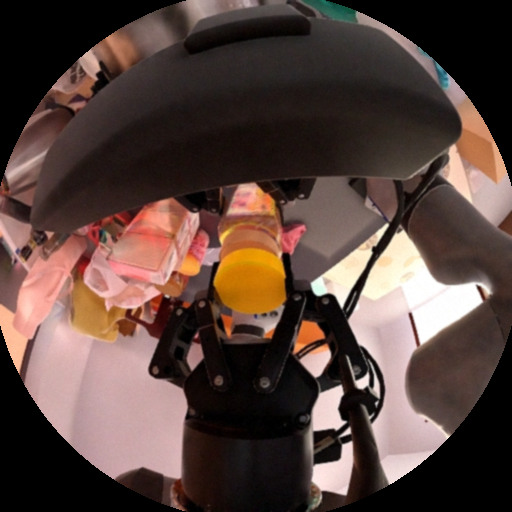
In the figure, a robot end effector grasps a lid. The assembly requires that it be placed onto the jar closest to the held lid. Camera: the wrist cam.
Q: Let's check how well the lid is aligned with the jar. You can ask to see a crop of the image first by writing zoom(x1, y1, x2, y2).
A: zoom(170, 200, 290, 320)
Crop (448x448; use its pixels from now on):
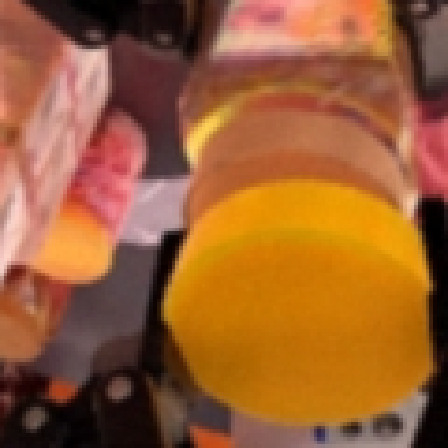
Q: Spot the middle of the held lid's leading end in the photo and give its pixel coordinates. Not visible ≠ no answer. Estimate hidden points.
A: [307, 291]
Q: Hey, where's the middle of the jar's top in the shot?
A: [293, 232]
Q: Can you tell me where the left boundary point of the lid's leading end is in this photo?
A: [177, 275]
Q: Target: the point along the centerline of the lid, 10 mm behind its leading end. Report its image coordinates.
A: [303, 323]
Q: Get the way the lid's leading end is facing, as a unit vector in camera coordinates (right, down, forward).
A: [0.06, -0.57, 0.82]
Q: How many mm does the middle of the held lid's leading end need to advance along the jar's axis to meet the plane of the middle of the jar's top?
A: 17.4 mm
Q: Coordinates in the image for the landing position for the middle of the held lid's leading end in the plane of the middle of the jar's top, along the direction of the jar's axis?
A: [313, 232]
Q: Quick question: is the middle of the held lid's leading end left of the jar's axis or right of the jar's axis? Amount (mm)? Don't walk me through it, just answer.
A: 4.9 mm right
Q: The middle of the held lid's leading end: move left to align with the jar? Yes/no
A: Yes
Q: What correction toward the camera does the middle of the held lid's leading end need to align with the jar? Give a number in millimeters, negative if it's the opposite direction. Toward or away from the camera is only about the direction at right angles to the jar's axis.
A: -0.9
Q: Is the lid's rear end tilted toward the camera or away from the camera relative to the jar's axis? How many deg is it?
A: 13.2° toward
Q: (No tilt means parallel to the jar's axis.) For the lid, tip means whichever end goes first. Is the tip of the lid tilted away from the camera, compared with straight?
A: Yes
